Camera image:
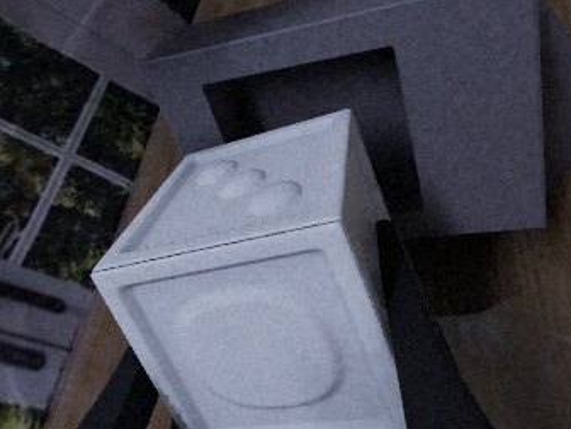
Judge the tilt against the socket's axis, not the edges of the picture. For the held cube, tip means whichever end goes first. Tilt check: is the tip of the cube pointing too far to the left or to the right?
right
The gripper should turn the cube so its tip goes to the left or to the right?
So the tip goes to the left.
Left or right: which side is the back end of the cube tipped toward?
Left
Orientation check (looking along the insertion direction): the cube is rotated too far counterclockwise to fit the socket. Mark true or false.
True
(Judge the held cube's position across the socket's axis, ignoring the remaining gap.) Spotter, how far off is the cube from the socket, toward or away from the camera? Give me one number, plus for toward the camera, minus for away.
-19 mm
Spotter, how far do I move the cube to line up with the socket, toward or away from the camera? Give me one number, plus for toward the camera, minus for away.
+19 mm
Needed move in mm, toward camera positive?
19 mm
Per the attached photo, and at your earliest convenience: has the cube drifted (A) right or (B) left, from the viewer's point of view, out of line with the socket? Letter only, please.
B
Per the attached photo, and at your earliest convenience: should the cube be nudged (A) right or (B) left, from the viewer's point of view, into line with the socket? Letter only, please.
A
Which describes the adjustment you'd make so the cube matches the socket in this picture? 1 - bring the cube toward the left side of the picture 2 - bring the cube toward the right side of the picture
2
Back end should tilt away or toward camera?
away
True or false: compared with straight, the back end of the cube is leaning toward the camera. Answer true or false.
true
